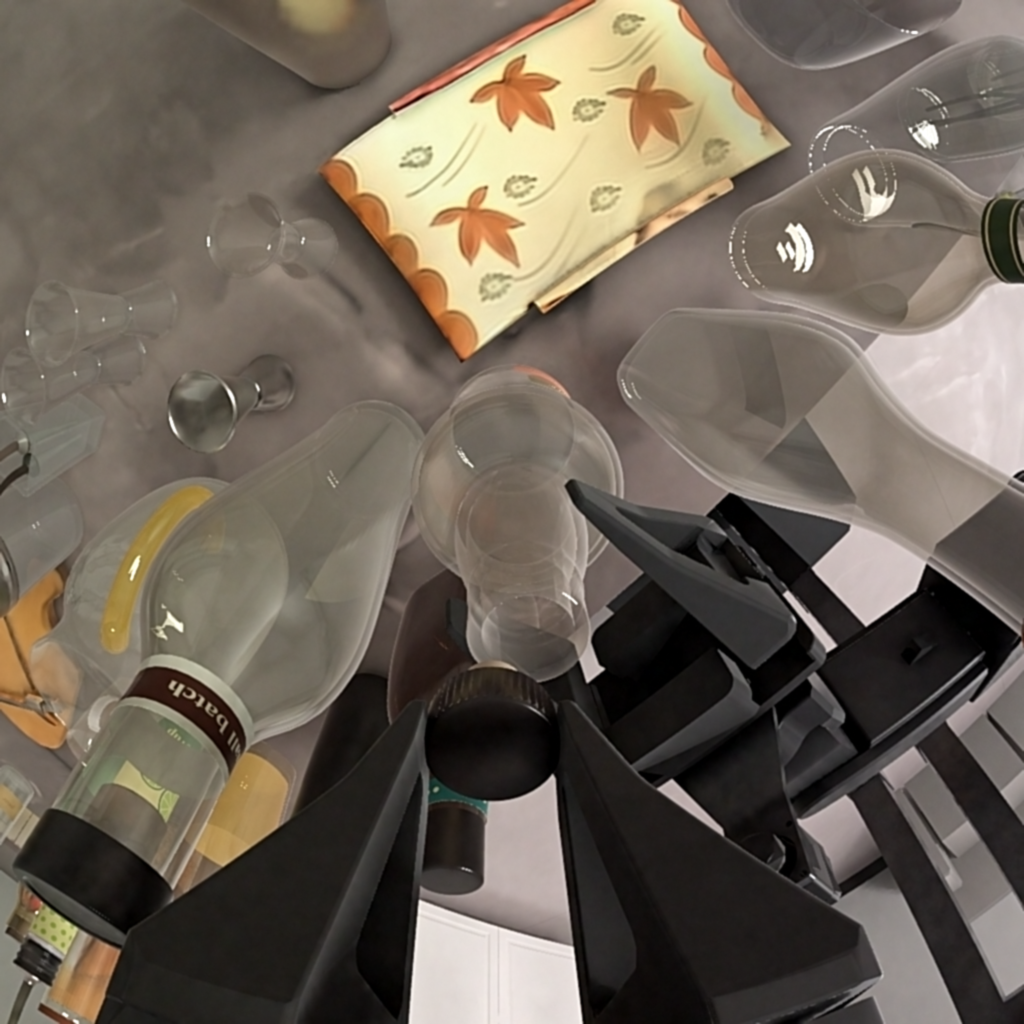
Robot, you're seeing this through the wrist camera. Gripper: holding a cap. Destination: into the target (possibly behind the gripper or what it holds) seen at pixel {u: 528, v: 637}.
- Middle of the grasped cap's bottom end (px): [492, 685]
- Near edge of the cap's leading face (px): [490, 658]
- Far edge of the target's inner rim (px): [528, 673]
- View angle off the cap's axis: 31°
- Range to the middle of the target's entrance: 12.7 cm
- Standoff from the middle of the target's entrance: 4.8 mm
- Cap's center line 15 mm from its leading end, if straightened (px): [491, 729]

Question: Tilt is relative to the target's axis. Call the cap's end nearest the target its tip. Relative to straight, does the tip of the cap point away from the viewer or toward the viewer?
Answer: away

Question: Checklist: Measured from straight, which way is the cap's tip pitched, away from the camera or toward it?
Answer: The tip is pitched 11° away from the camera.

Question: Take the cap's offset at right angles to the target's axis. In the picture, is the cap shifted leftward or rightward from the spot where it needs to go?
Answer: It's shifted leftward.

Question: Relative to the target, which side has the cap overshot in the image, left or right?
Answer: Left

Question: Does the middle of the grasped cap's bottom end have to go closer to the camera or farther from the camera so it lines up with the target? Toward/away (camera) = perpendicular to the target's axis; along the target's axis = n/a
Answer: Closer

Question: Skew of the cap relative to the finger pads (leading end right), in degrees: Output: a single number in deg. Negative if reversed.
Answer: 0
